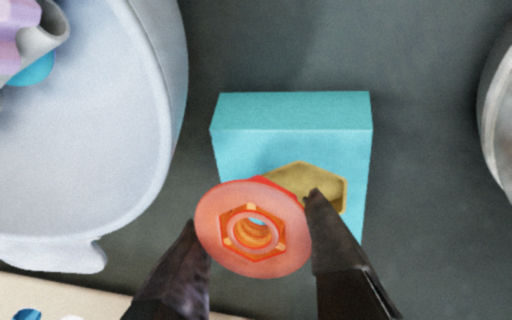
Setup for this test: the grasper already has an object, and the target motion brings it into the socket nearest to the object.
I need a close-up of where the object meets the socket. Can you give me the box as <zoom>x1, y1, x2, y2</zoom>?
<zoom>70, 20, 370, 320</zoom>
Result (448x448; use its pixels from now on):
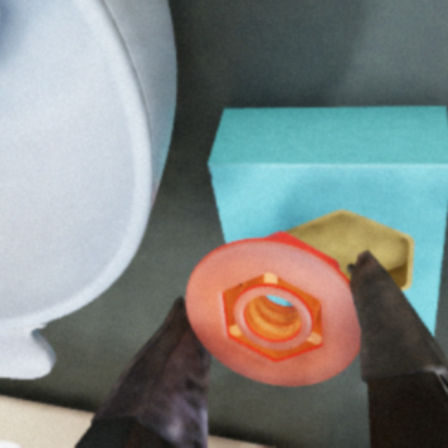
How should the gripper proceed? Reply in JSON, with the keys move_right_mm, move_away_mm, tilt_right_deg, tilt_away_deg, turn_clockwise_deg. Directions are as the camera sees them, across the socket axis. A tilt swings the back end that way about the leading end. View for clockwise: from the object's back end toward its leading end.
{"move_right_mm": 13.1, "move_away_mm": 11.0, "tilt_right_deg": 6, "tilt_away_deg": 14, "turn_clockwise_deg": 0}
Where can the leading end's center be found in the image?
[285, 283]
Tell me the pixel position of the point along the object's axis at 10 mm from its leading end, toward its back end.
[274, 312]
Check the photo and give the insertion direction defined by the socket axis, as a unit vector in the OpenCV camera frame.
[0.12, -0.70, 0.71]
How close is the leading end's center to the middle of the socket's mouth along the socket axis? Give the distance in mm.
17.5 mm
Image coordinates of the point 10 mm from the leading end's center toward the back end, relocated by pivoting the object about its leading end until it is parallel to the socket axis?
[279, 321]
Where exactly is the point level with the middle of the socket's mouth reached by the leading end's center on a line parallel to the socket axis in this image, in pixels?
[293, 225]
